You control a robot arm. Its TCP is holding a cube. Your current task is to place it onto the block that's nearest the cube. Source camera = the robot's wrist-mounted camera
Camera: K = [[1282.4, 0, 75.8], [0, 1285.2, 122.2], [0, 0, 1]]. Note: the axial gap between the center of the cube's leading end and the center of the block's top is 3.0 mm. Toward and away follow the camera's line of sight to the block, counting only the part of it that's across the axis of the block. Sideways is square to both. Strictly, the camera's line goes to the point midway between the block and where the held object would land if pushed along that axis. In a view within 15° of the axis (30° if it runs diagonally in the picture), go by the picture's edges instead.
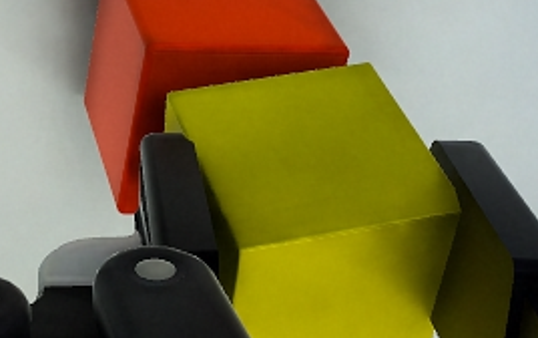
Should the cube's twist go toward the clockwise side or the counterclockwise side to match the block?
clockwise
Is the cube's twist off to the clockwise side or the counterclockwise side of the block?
counterclockwise
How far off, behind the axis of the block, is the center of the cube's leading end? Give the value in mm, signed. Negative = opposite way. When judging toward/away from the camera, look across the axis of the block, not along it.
3.1
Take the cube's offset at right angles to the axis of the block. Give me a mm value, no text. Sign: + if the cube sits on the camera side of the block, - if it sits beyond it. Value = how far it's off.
-3.1
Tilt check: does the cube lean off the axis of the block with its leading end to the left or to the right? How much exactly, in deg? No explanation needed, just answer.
1° left
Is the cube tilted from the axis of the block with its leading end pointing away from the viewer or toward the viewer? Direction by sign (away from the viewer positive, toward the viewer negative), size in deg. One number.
-6
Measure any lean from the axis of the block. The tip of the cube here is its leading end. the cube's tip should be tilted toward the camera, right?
no
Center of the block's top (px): (233, 137)
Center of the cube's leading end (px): (258, 158)
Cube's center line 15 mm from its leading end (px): (296, 231)
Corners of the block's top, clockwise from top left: (148, 47), (355, 49), (307, 216), (117, 219)
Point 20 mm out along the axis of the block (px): (275, 225)
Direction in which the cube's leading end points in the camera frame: [-0.23, -0.63, 0.74]
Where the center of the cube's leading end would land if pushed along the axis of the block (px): (252, 146)
